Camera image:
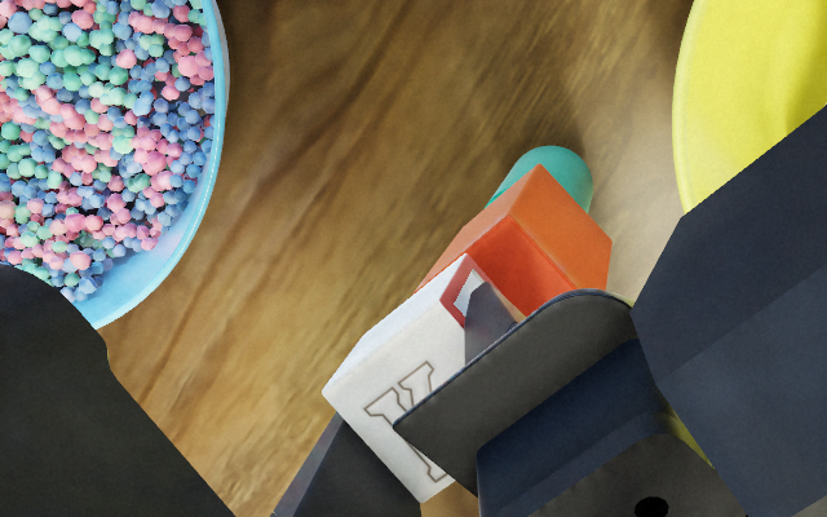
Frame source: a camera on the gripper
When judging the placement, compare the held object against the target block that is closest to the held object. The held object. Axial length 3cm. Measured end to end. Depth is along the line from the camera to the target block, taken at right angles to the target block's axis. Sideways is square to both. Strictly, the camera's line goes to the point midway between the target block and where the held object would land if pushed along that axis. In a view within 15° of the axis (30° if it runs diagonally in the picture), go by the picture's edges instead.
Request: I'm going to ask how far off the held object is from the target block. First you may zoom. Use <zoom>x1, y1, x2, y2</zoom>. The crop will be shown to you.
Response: <zoom>280, 47, 750, 517</zoom>
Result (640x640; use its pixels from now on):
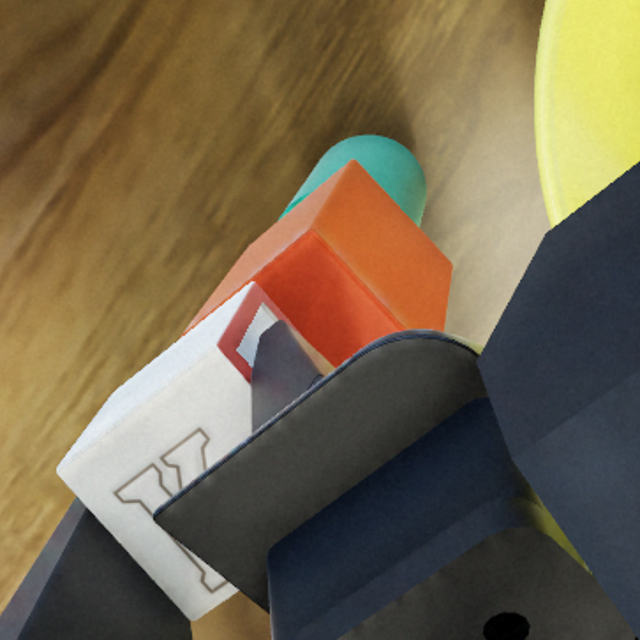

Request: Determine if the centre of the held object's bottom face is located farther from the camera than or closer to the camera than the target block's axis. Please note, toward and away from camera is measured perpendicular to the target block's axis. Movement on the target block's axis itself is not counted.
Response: farther

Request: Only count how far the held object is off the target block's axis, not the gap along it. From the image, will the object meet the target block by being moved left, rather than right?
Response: No

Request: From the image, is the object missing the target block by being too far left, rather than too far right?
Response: Yes

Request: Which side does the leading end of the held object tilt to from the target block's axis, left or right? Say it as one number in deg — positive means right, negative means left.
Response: -1

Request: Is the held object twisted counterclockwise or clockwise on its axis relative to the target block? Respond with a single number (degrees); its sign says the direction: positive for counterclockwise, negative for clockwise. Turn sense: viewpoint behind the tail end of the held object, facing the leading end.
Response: -1

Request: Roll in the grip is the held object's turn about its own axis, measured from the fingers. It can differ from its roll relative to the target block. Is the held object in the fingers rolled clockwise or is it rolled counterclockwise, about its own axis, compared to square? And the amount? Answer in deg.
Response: clockwise, 1°

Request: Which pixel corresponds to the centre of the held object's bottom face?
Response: (242, 405)

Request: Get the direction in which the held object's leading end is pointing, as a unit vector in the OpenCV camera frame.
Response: [0.22, -0.28, 0.93]

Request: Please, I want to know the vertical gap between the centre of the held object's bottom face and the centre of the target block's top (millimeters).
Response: 5.3 mm

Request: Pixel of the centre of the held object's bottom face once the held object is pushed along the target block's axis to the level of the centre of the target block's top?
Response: (249, 393)

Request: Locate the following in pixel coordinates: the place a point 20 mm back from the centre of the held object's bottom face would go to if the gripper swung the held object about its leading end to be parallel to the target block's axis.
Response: (213, 457)
